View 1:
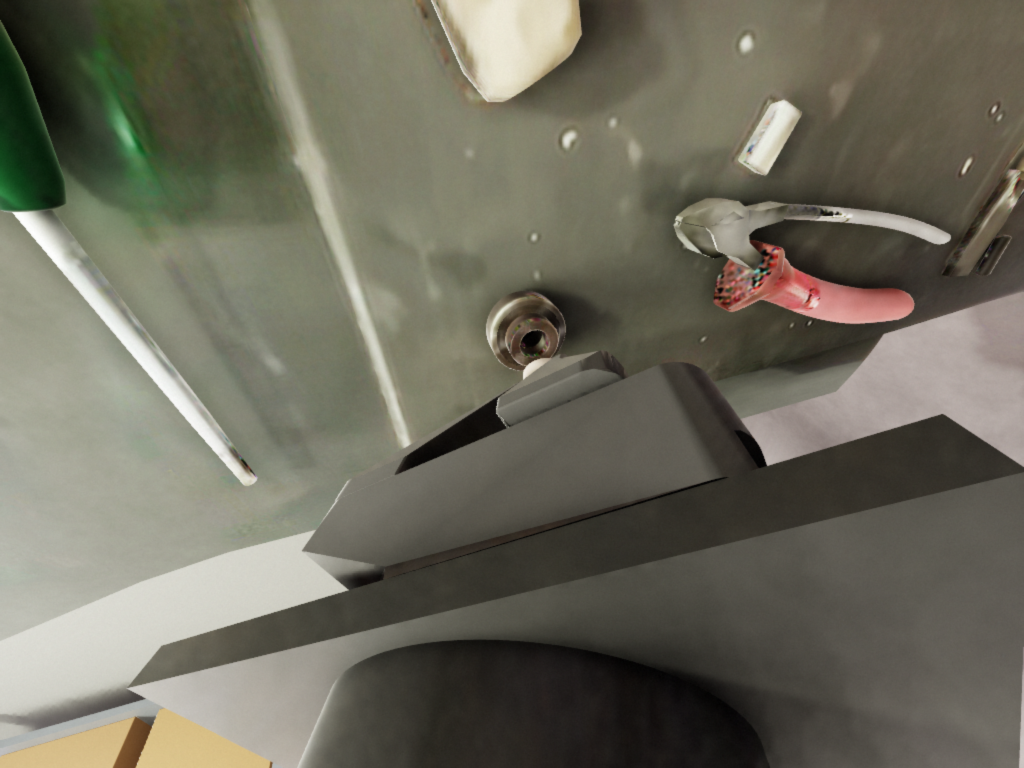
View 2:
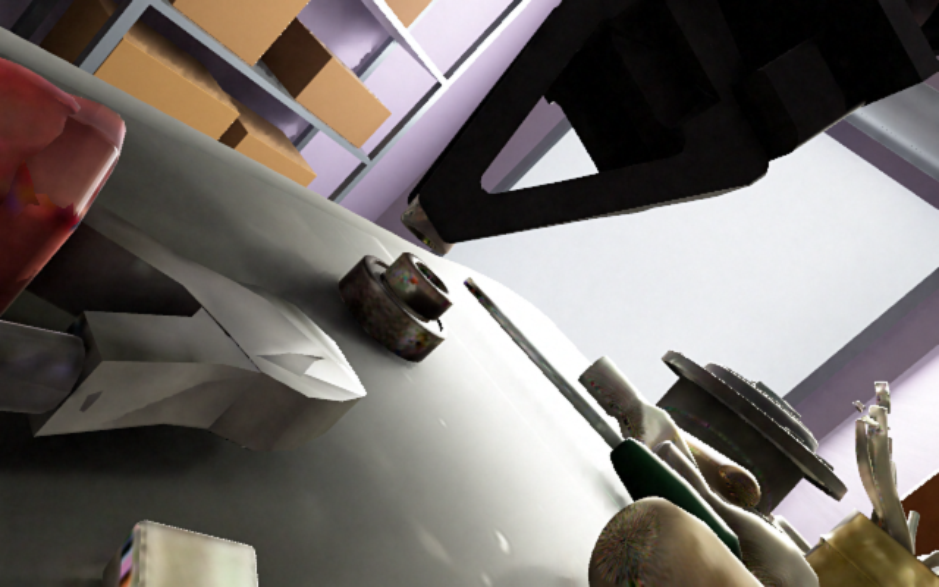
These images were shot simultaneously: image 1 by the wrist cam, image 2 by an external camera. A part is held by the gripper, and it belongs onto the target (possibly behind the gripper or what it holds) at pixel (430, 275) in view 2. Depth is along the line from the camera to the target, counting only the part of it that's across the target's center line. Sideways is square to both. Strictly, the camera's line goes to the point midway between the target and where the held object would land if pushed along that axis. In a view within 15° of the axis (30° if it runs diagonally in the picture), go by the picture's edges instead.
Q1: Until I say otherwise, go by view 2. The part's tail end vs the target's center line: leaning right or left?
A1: left
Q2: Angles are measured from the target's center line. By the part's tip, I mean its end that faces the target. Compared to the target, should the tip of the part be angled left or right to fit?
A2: Left.
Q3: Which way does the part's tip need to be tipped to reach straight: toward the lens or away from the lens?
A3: Away from the lens, by 17°.
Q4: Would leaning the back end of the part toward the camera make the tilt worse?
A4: No
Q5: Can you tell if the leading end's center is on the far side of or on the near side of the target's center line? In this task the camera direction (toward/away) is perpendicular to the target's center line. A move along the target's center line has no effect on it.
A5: far side
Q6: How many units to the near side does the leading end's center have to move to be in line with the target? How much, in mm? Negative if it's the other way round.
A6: +2.9
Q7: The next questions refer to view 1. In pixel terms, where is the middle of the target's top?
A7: (535, 344)
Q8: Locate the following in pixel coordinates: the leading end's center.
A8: (544, 372)
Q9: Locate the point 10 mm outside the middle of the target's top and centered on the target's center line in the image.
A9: (544, 357)
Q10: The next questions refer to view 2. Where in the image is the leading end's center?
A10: (422, 237)
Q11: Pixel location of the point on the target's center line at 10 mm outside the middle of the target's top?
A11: (457, 249)
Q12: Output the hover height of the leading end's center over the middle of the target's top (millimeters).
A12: 5.2
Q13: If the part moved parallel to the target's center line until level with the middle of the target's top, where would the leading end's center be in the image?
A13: (408, 250)
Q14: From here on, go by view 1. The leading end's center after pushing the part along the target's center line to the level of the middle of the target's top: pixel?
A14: (539, 365)
